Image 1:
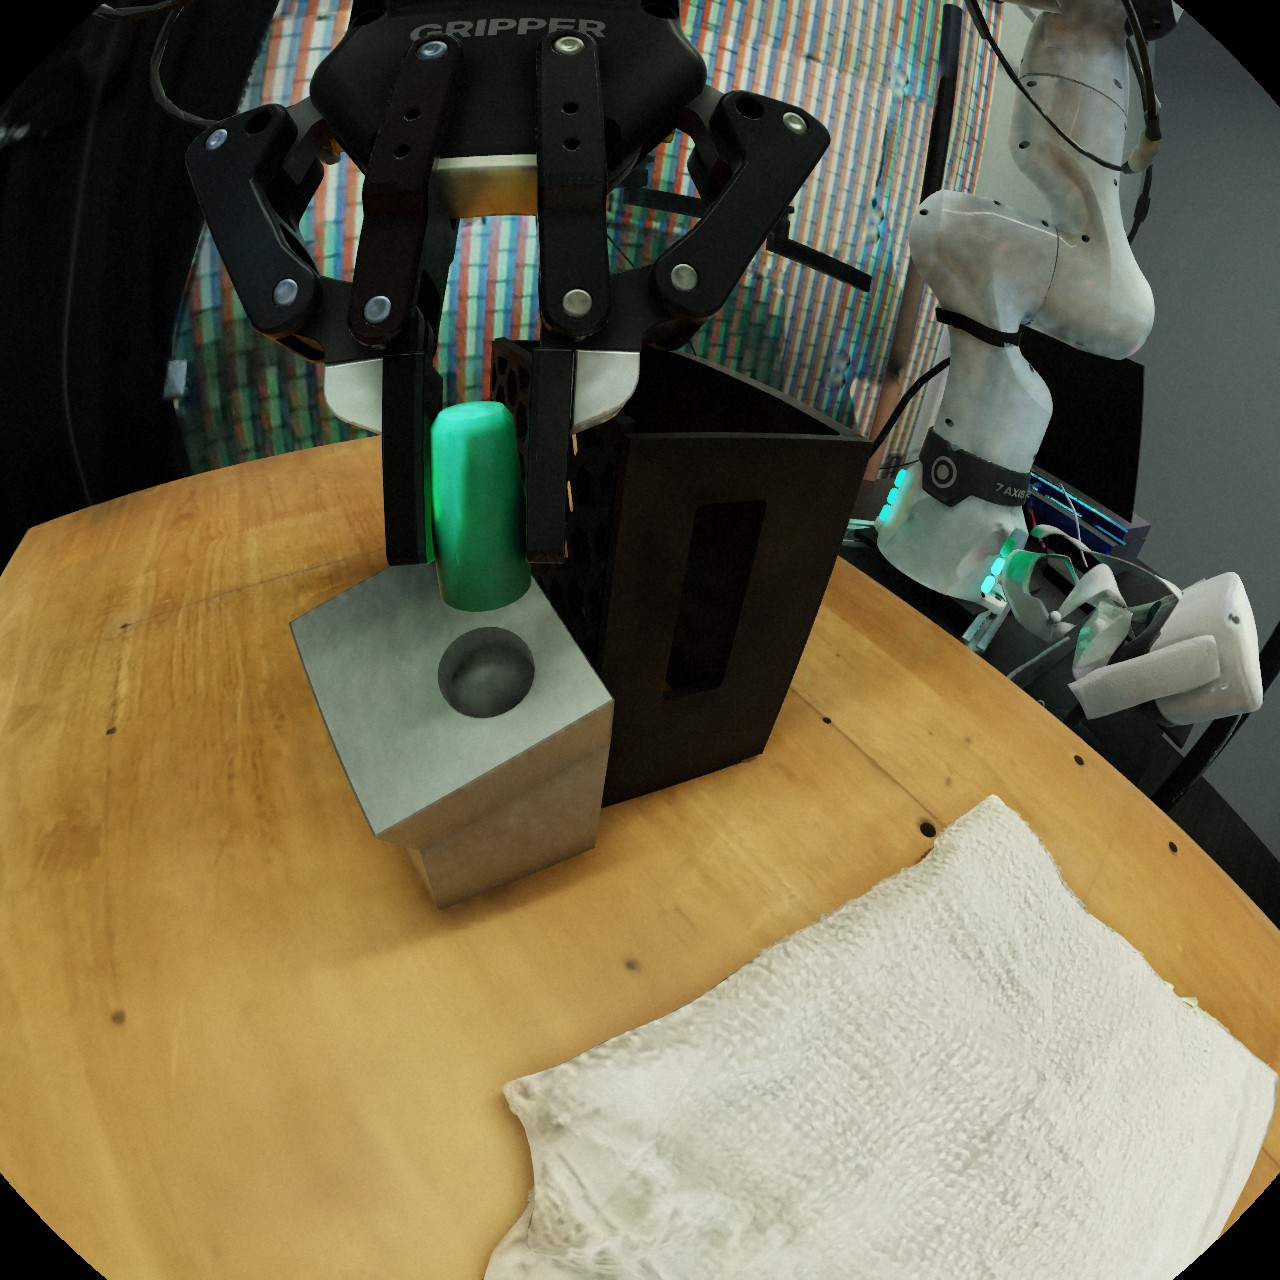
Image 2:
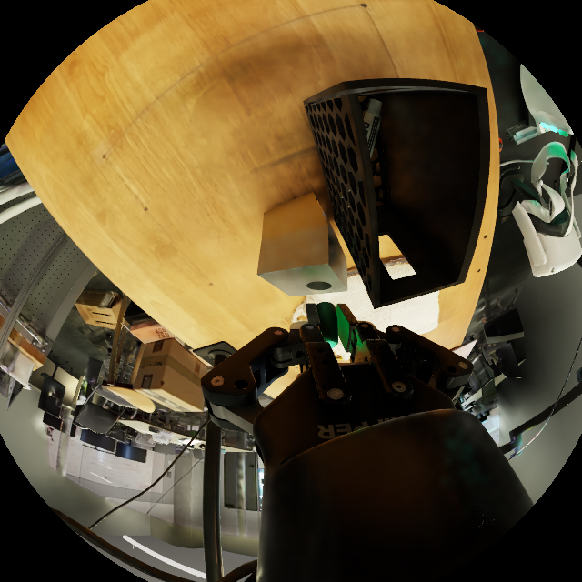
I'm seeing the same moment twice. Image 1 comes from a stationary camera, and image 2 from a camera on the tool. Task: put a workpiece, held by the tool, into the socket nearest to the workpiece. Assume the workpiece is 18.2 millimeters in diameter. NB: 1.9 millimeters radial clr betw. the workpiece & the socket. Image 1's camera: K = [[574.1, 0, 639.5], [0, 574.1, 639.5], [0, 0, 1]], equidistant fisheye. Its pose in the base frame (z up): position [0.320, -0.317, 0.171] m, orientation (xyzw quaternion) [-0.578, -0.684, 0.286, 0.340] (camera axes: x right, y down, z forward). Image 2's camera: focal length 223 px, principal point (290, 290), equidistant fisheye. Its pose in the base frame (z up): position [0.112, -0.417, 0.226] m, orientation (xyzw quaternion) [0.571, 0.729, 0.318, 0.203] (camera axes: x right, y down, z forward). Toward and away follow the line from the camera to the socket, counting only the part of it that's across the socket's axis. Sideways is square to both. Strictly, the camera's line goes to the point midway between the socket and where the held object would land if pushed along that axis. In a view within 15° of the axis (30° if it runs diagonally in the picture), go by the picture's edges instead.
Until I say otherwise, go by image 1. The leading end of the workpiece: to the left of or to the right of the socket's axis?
right
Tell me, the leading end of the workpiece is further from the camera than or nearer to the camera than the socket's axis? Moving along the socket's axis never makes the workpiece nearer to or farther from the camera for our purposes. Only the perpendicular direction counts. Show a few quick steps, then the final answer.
Image 1: leading end at (485, 584), socket at (485, 671)
Image 2: leading end at (324, 309), socket at (319, 286)
Let g be the gap along the axis, d the offset away from image 1's camera, and s the offset to the right in image 1
s ≈ 6.5 mm
In image 1 it looks 15.0 mm out along the axis: 0.41 g + 0.91 d - 0.06 s = 15.0
In image 2 it looks 18.4 mm out along the axis: 0.93 g - 0.35 d - 0.08 s = 18.4
Solving: g = 22.8 mm, d = 6.6 mm
Final answer: further
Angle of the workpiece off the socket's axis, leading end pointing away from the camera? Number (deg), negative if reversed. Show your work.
If it were straight, the workpiece would be seen about 32° from end-on
It's seen about 58° from end-on
Its tail end leans 58 - 32 = 26° further from the camera, so its leading end points nearer to the camera
Final answer: -26
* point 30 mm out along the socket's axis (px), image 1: (456, 607)
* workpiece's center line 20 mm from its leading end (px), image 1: (471, 488)
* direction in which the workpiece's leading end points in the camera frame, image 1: [-0.02, 0.78, 0.63]
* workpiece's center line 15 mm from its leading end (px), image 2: (325, 324)
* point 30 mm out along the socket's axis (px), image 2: (318, 319)
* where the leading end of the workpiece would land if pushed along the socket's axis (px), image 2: (325, 282)
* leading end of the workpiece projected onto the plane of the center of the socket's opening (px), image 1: (502, 635)
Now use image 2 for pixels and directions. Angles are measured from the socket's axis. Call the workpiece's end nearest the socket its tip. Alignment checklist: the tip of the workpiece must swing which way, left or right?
right
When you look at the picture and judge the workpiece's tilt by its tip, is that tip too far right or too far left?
The tip is too far left.
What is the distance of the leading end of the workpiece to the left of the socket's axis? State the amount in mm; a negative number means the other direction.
-5.0
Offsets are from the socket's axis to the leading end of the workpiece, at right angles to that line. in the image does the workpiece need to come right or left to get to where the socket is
left
